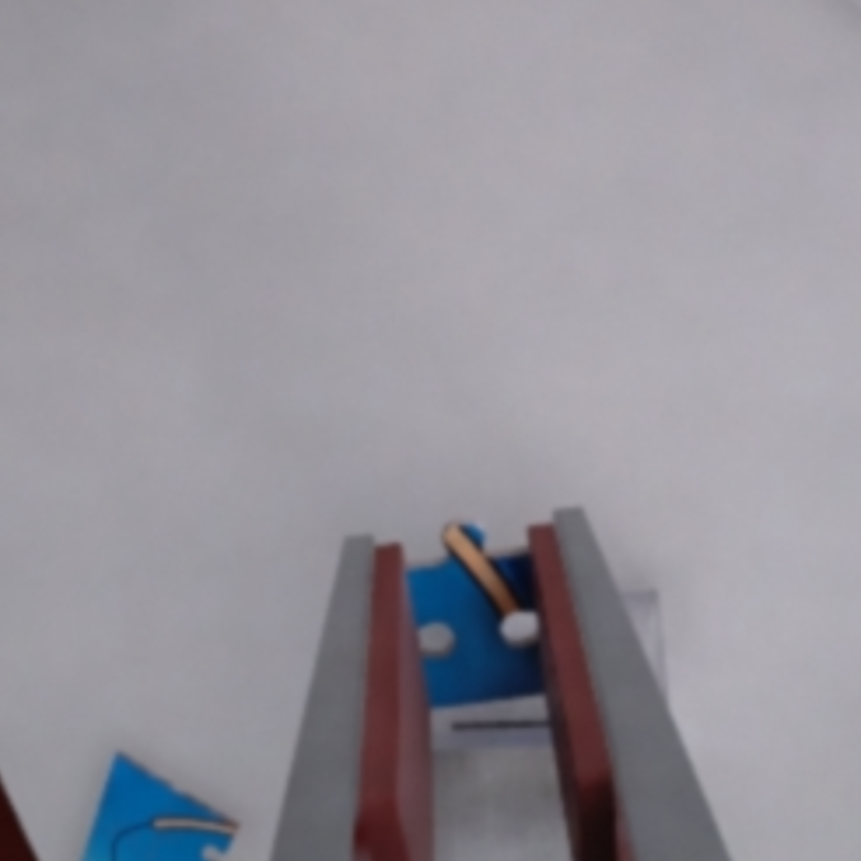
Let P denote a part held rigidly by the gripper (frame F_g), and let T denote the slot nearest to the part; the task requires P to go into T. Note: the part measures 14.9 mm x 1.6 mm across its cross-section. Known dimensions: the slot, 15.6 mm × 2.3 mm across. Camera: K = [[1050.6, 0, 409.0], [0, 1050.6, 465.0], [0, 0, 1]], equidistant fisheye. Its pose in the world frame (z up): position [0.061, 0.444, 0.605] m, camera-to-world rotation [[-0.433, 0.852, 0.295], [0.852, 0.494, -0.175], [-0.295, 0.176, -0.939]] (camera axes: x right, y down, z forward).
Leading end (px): [487, 698]
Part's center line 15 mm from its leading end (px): [472, 596]
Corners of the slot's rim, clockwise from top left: [450, 722], [575, 718], [572, 725], [445, 730]
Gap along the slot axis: 3.8 mm
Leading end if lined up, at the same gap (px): [506, 695]
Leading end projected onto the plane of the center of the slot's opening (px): [491, 727]
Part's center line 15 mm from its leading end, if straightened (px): [470, 578]

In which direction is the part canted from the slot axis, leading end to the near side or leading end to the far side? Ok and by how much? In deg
20° to the far side

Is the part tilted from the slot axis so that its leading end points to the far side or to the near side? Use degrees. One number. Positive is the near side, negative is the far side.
-20

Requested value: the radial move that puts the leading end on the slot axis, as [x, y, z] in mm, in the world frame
[-1.3, 1.8, -0.7]

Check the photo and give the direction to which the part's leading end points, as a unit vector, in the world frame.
[0.82, 0.48, -0.32]

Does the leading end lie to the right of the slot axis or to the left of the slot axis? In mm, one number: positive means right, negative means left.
-2.3

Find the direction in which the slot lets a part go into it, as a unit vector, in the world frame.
[0.81, 0.59, 0.00]

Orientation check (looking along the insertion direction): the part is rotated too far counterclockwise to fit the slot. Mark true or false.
True

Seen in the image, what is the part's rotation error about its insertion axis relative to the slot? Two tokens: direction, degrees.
anticlockwise 15
